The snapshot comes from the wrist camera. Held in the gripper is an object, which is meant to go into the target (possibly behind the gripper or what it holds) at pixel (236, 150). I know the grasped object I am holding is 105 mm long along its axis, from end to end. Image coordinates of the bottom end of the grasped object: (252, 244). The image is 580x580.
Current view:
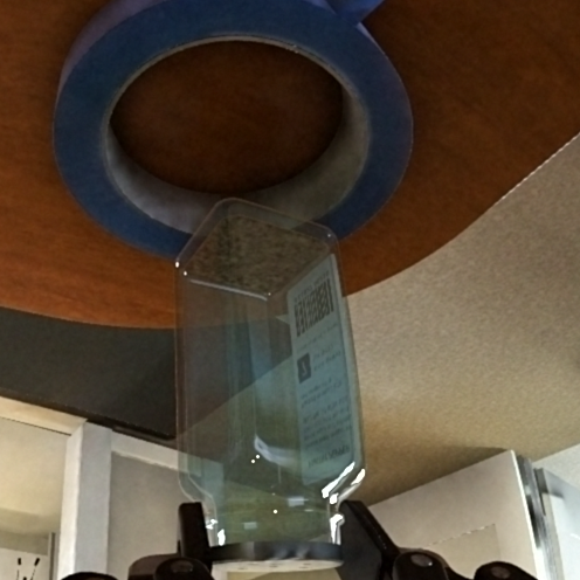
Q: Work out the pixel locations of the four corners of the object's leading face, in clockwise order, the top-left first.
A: (222, 191), (340, 229), (275, 287), (170, 262)
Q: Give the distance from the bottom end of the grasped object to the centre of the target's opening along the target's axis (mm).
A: 9
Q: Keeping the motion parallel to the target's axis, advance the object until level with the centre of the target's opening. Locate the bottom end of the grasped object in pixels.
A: (250, 228)
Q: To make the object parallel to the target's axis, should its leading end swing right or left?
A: left
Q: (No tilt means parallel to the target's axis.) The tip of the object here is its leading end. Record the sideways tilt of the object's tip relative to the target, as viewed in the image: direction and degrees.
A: Right, 2°
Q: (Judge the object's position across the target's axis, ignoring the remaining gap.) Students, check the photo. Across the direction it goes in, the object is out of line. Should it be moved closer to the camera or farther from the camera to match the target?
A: Closer
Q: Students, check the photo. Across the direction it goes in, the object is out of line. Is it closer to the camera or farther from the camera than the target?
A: Farther
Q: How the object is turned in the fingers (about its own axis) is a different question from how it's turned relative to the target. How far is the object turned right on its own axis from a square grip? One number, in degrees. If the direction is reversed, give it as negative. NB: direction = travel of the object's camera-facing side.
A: 21
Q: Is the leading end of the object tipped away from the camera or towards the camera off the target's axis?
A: towards
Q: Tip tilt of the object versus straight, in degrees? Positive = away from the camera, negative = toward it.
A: -11°
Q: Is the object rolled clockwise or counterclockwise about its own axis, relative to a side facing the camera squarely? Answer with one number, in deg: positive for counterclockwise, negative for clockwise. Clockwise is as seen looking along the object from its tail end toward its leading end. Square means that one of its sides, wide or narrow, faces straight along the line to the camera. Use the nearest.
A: -31
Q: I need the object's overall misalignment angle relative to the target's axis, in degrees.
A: 11
